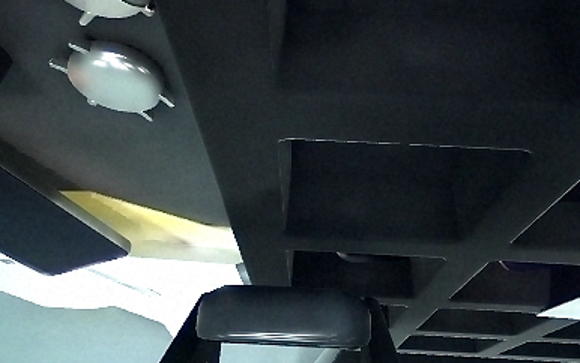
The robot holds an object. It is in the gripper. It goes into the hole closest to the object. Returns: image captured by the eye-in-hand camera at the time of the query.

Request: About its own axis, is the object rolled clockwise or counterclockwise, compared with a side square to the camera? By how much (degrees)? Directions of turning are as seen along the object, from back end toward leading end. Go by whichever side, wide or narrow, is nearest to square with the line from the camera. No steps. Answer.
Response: Counterclockwise, 5°
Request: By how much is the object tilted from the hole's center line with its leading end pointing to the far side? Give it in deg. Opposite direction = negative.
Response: -10
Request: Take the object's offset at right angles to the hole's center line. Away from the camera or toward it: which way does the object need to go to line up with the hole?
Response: away
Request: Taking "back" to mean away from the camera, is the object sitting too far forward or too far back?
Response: too far forward
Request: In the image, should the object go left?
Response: No
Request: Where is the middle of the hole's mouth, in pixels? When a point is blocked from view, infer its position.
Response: x=384, y=202
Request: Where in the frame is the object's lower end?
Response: x=290, y=292
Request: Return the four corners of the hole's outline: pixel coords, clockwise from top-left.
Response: x=274, y=139, x=537, y=152, x=459, y=244, x=283, y=234
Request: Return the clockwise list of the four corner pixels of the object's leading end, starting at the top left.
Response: x=203, y=281, x=363, y=288, x=352, y=300, x=239, y=295
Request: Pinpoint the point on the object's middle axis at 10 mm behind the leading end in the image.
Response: x=287, y=336
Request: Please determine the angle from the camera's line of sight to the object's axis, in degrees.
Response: 86°
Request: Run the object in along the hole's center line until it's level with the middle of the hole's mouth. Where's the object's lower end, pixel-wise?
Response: x=297, y=191
